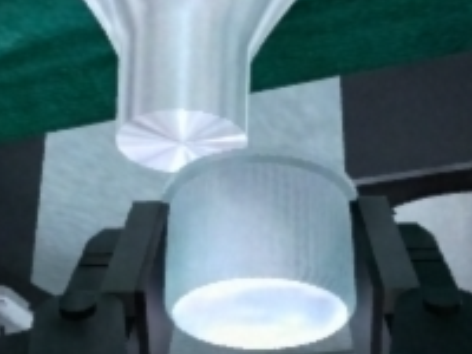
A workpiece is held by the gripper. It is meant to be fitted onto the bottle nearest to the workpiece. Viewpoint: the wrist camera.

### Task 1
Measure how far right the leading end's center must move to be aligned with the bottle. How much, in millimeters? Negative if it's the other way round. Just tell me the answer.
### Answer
-14.6

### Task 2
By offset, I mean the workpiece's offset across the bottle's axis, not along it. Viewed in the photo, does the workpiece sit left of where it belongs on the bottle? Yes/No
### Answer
No

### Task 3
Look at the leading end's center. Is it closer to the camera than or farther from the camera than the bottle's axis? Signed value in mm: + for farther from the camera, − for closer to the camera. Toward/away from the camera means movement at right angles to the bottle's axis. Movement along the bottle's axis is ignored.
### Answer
-11.7

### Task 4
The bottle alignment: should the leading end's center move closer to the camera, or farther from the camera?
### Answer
farther

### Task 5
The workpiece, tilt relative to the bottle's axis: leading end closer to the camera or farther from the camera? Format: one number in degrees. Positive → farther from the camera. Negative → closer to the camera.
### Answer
7

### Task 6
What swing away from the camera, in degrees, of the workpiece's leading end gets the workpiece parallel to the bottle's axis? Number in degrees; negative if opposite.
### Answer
-7

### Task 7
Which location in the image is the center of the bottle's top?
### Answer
(181, 144)

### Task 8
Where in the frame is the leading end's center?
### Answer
(259, 201)

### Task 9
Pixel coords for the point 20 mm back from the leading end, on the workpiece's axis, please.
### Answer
(259, 305)

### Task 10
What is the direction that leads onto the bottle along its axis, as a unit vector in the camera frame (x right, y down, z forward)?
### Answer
[0.01, -0.92, 0.40]

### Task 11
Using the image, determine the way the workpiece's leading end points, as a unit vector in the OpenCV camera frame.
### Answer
[0.02, -0.86, 0.51]

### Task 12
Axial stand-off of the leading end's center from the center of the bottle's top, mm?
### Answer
17.5 mm

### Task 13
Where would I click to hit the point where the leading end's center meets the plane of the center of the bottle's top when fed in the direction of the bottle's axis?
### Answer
(258, 115)

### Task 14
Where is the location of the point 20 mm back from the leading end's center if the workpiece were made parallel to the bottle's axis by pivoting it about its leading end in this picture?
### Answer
(259, 310)
